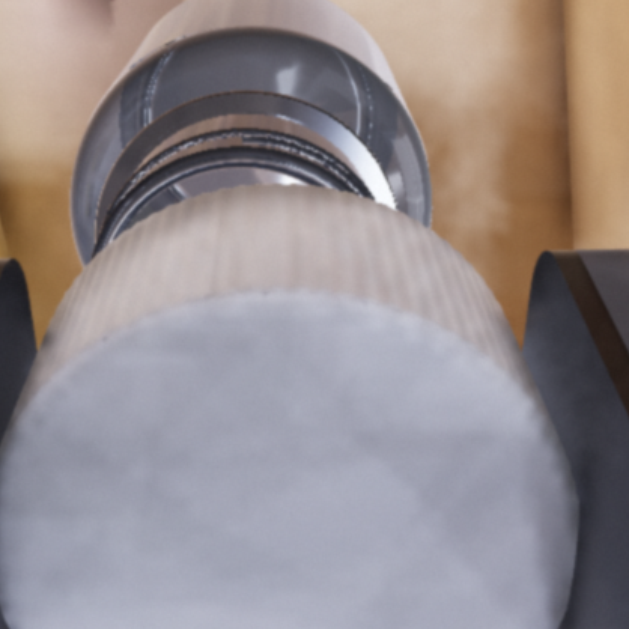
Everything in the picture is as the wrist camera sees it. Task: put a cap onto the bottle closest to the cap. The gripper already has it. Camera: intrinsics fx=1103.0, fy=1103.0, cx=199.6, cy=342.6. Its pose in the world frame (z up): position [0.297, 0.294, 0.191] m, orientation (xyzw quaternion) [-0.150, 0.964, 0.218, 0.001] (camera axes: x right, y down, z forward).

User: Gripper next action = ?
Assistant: Move the cap 4 mm left and 5 mm away from the camera. Then slide it straight on.
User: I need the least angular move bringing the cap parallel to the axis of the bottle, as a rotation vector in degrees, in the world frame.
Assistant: [1, 1, 0]
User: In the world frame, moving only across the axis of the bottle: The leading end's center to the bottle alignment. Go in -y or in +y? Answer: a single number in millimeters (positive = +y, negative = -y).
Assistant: 5
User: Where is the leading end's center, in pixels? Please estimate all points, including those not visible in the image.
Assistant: [275, 413]
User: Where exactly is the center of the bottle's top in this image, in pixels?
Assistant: [241, 302]
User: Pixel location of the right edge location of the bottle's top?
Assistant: [399, 310]
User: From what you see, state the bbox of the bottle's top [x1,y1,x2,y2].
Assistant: [84, 149, 398, 439]
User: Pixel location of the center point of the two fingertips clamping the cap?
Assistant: [275, 416]
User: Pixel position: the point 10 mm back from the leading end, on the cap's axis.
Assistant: [276, 488]
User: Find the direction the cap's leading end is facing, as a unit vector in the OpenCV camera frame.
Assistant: [0.06, -0.45, 0.89]
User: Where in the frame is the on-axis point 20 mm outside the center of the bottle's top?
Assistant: [233, 390]
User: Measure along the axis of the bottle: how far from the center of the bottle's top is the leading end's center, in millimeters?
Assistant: 32 mm
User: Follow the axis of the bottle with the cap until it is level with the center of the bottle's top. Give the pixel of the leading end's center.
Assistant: [277, 262]
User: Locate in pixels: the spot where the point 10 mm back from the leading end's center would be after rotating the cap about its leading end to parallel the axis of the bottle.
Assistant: [275, 484]
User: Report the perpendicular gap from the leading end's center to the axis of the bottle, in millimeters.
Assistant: 6
